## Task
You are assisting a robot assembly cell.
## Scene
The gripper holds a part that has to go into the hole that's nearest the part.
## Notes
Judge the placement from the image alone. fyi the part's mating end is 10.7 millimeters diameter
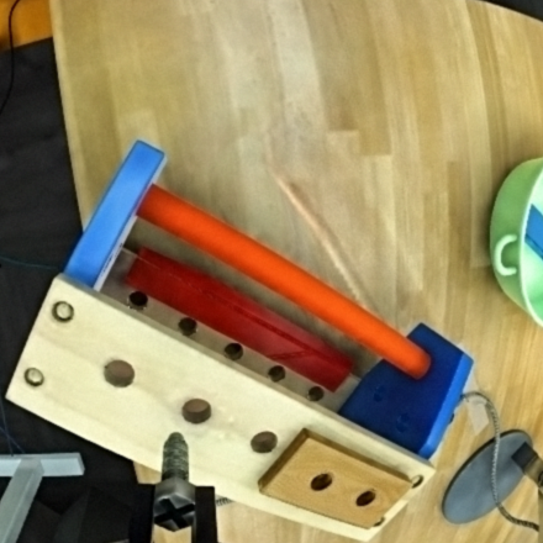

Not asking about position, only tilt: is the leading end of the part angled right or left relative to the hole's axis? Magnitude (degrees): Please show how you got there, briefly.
Leading end at (176, 438)
50 mm back along its center line: (174, 511)
If it were straight, that would be at (175, 519)
The difference has a component of 0.6 px left
At about 2.82 px/mm, that's 0.6 / 2.82 = 0.2 mm
Its tail end leans asin(0.2 / 50) = 0° that way
Answer: 0°
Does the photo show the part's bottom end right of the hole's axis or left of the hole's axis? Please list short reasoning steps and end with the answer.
Leading end at (176, 438), hole at (196, 411)
Gap along the axis ≈ 10.8 mm
Pushed straight in, it lands at (176, 424)
Its miss has a component of 20.9 px left
Scale that way ≈ 2.1 px/mm
Offset = 20.9 / 2.1 = 10.0 mm
Answer: Left
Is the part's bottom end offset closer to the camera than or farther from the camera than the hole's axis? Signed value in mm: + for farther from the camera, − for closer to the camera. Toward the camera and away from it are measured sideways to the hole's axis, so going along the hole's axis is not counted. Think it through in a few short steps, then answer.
Leading end at (176, 438), hole at (196, 411)
Gap along the axis ≈ 10.8 mm
Pushed straight in, it lands at (176, 424)
Its miss has a component of 12.6 px farther from the camera
Scale that way ≈ 1.72 px/mm
Offset = 12.6 / 1.72 = 7.3 mm
Answer: 7.3
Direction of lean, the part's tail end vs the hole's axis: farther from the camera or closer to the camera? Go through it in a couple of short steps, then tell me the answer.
If it were straight, the part would be seen about 37° from end-on
It's seen about 32° from end-on
Its tail end leans 37 - 32 = 5° closer to the camera, so its leading end points farther from the camera
Answer: Closer
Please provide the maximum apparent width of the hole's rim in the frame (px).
29
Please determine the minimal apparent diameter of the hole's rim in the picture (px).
24
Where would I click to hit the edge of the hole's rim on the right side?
(211, 410)
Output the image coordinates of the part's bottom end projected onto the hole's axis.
(197, 424)
